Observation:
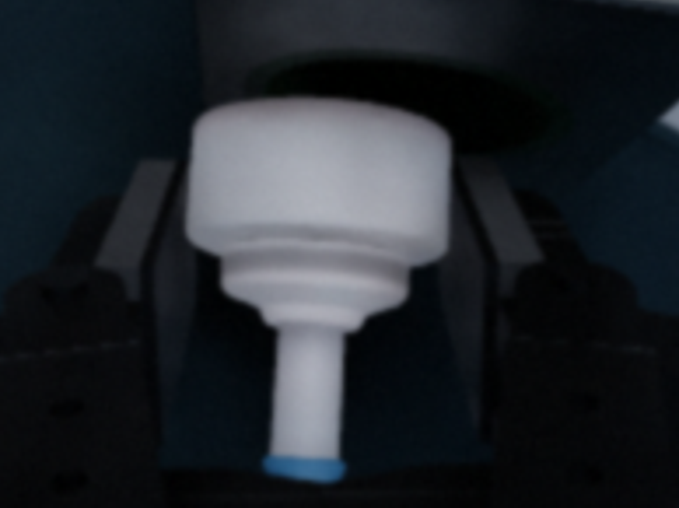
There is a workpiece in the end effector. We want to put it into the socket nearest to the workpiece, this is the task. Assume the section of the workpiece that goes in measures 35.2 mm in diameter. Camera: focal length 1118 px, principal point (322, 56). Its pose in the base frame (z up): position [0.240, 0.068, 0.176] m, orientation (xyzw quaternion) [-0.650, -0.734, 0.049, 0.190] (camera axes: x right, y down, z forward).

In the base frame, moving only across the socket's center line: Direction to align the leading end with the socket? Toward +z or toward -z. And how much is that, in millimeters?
11.2 mm +z
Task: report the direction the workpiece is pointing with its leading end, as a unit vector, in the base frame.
[-1.00, -0.03, -0.01]
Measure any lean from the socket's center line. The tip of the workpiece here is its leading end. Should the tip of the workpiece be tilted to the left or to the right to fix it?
The tip should be tilted to the right.
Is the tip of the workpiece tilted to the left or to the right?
The tip is tilted to the left.
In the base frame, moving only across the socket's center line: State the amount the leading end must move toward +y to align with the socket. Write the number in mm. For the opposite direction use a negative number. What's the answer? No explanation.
8.4
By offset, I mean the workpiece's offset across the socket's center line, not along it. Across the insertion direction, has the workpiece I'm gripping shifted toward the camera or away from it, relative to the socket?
It has shifted away from the camera.
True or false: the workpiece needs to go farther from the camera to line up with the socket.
False
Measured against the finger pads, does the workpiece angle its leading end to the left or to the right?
Right
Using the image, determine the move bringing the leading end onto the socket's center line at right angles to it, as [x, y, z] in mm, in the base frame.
[0.4, 8.4, 11.2]
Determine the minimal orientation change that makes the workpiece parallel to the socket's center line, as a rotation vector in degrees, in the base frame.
[0, 1, -5]
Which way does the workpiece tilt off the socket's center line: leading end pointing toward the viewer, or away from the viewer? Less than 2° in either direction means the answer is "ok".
ok
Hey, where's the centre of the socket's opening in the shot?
(405, 111)
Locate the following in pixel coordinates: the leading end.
(322, 135)
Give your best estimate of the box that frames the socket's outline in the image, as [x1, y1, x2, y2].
[264, 58, 550, 154]
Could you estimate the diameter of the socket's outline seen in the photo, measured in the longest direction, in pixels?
288
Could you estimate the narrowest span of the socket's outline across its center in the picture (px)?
91
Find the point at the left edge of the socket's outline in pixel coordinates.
(263, 93)
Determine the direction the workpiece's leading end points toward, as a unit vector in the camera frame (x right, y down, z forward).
[0.05, -0.94, 0.34]
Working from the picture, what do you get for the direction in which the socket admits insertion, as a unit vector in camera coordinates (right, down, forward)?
[0.13, -0.93, 0.35]
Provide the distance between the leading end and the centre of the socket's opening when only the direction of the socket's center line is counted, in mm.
2.0
